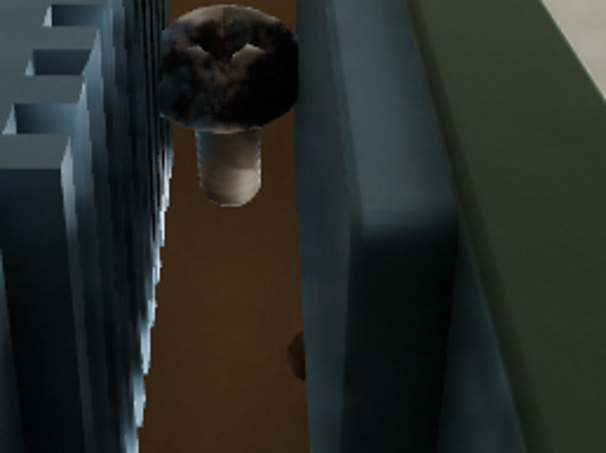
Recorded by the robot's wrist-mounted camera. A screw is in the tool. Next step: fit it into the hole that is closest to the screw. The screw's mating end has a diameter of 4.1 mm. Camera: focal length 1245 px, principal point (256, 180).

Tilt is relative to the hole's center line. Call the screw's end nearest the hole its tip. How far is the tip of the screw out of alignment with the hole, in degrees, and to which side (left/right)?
15 degrees, left
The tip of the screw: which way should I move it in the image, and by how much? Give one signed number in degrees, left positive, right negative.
-15°
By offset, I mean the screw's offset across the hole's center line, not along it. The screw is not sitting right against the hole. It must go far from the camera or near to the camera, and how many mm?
Far from the camera, by 1.5 mm.
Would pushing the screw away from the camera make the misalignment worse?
No
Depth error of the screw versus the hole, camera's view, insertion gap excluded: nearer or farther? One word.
nearer
